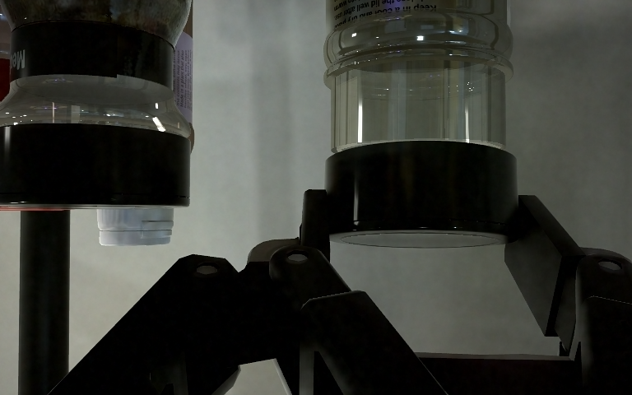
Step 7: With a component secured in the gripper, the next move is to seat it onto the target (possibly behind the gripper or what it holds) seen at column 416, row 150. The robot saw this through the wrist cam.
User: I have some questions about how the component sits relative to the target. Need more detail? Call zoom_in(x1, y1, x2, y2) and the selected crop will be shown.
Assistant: zoom_in(272, 10, 632, 370)
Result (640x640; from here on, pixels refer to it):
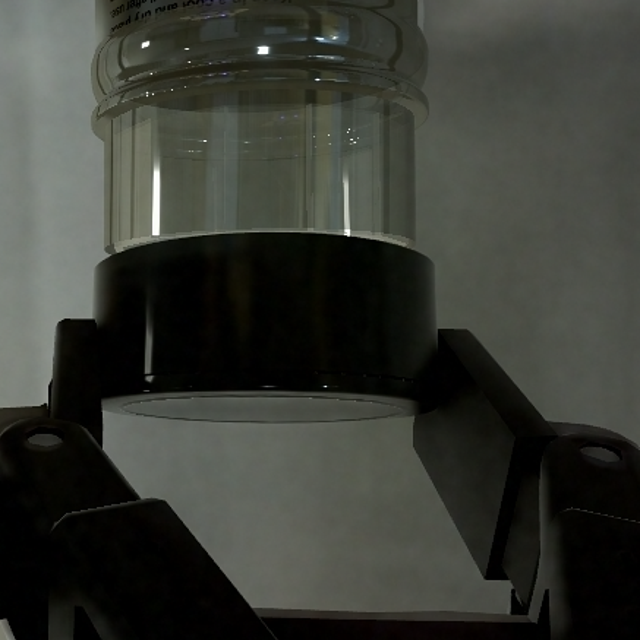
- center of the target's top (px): (256, 250)
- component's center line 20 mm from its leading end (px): (259, 397)
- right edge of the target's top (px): (407, 247)
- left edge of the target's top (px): (112, 252)
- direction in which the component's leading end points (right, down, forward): [0.03, -0.99, 0.17]
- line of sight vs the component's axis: 77°
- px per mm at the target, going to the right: 6.1
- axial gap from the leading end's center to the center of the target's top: 4.5 mm
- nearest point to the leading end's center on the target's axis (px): (256, 277)
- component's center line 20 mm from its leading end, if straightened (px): (260, 397)
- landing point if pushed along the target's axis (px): (259, 247)
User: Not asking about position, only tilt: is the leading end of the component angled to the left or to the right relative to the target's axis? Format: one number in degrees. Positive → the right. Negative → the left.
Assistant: 0
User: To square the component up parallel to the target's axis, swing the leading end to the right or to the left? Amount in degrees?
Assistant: 0°
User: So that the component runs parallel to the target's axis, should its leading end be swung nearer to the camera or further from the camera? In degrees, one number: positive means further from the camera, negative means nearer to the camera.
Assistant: -7
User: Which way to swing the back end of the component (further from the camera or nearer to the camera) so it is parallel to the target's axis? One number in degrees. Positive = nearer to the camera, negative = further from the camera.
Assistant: -7
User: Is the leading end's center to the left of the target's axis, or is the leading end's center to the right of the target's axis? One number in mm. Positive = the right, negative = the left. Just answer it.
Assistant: 0.5
